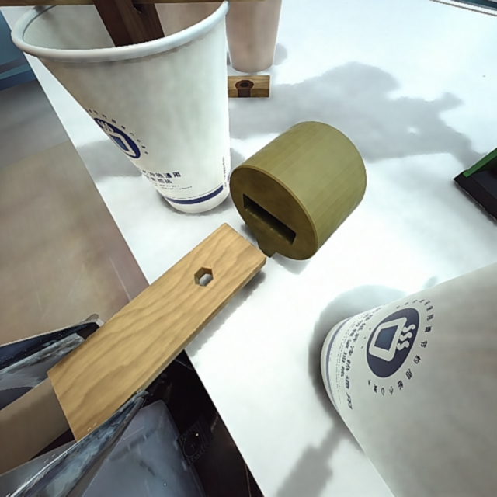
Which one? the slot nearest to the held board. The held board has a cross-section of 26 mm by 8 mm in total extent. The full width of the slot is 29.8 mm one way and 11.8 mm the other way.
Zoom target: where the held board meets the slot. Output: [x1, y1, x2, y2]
[70, 140, 380, 450]
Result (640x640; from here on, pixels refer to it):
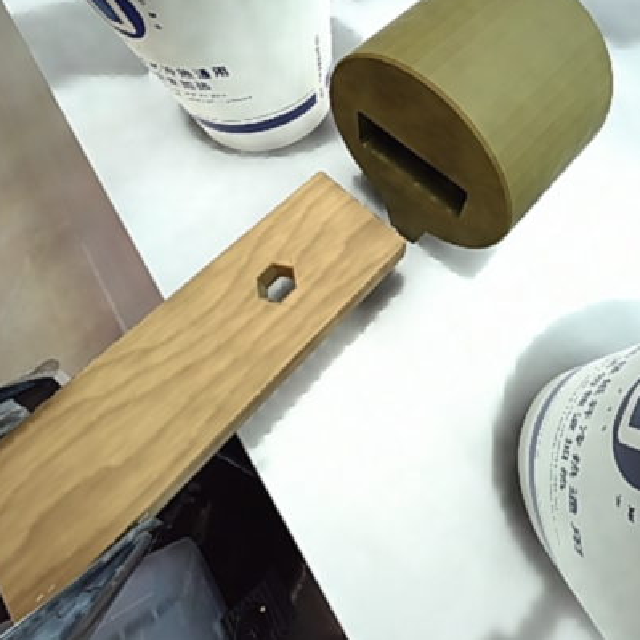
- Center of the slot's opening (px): [407, 165]
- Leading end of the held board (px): [362, 211]
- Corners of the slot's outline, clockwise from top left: [356, 109], [468, 193], [457, 220], [360, 143]
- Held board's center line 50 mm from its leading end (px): [170, 391]
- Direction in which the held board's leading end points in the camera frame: [0.69, -0.66, 0.31]
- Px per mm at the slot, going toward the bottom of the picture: 4.7
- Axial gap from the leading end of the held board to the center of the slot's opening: 12.5 mm
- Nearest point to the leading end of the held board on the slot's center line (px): [366, 202]
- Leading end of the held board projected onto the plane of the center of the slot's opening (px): [401, 176]
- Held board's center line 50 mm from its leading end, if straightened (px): [172, 387]
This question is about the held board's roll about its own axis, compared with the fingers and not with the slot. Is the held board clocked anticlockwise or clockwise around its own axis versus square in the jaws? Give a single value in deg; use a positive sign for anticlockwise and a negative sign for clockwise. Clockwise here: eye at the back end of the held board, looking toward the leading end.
1
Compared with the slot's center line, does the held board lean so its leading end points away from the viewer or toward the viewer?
Away
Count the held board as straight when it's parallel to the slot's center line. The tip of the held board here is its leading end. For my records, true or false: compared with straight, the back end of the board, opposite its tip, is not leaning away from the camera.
True
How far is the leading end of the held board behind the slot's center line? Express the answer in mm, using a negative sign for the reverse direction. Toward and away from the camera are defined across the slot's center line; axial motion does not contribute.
6.3
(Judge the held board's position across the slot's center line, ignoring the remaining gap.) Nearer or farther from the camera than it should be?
farther
